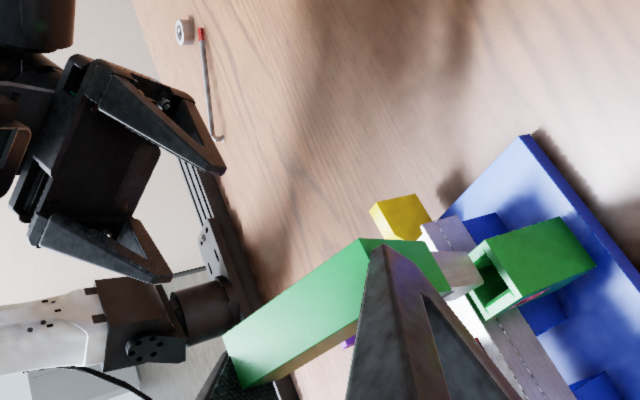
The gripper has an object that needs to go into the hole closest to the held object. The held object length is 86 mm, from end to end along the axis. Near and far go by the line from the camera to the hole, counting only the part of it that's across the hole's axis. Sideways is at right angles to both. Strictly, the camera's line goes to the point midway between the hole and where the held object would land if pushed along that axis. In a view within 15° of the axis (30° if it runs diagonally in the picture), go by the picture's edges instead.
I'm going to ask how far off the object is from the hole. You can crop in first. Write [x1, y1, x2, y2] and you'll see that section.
[350, 170, 540, 360]
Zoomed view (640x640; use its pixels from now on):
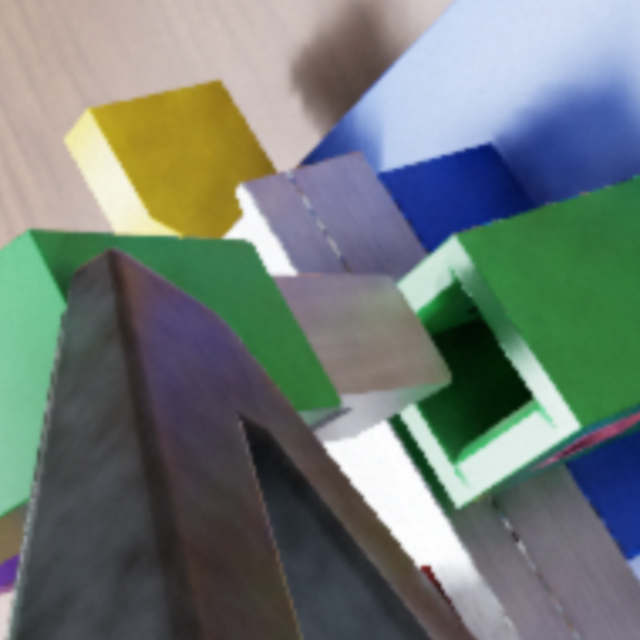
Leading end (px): [389, 355]
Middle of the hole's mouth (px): [455, 374]
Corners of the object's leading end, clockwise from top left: [325, 336], [404, 288], [456, 375], [374, 422]
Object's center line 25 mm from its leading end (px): [303, 362]
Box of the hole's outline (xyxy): [381, 283, 537, 462]
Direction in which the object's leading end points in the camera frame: [0.60, 0.09, 0.80]
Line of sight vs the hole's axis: 45 degrees
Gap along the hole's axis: 8.2 mm
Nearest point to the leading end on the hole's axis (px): [408, 391]
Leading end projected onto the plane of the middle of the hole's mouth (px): [436, 338]

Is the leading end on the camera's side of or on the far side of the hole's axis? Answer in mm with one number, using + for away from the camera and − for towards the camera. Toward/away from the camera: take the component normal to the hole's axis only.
+0.6

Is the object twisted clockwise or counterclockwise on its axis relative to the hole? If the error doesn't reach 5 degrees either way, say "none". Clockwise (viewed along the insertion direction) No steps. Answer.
none

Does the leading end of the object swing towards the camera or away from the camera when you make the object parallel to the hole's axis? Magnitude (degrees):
26 degrees towards

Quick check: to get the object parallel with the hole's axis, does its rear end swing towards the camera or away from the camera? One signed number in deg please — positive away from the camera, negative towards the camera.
+26
